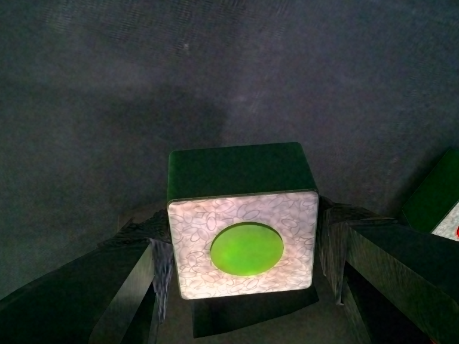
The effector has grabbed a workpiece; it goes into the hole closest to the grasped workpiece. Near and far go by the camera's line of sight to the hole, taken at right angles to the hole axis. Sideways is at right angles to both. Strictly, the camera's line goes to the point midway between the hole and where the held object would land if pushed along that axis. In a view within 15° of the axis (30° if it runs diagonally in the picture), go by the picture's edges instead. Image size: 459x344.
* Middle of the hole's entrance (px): (249, 288)
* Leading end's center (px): (242, 266)
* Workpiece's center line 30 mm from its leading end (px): (239, 189)
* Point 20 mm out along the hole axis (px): (230, 252)
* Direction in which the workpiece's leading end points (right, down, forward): [0.04, 0.79, 0.61]
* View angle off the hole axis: 36 deg
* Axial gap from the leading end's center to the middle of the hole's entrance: 13.8 mm
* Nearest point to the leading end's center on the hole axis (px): (236, 263)
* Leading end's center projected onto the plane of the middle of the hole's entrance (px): (255, 291)
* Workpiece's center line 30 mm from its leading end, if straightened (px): (208, 202)
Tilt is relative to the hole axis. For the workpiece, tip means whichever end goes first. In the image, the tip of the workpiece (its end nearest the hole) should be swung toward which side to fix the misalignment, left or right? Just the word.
right
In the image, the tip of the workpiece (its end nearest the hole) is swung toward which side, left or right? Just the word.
left
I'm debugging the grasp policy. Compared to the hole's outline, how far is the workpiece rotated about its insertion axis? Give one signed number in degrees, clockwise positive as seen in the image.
2°
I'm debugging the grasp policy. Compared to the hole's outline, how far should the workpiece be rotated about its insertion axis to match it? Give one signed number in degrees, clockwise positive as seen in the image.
-2°
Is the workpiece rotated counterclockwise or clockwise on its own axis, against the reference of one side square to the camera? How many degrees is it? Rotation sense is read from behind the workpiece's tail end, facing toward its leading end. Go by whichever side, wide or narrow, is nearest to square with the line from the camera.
Counterclockwise, 4 deg
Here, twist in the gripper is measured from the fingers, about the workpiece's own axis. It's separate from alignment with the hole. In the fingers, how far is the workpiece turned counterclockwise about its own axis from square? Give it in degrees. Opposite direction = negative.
1
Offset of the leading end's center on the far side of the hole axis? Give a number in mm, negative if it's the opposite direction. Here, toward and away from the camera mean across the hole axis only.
-2.1
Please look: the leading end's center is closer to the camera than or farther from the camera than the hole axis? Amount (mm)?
Closer, 2.1 mm
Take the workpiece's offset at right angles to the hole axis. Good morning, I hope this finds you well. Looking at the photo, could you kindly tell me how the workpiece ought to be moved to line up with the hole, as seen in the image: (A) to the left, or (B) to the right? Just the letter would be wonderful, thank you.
A
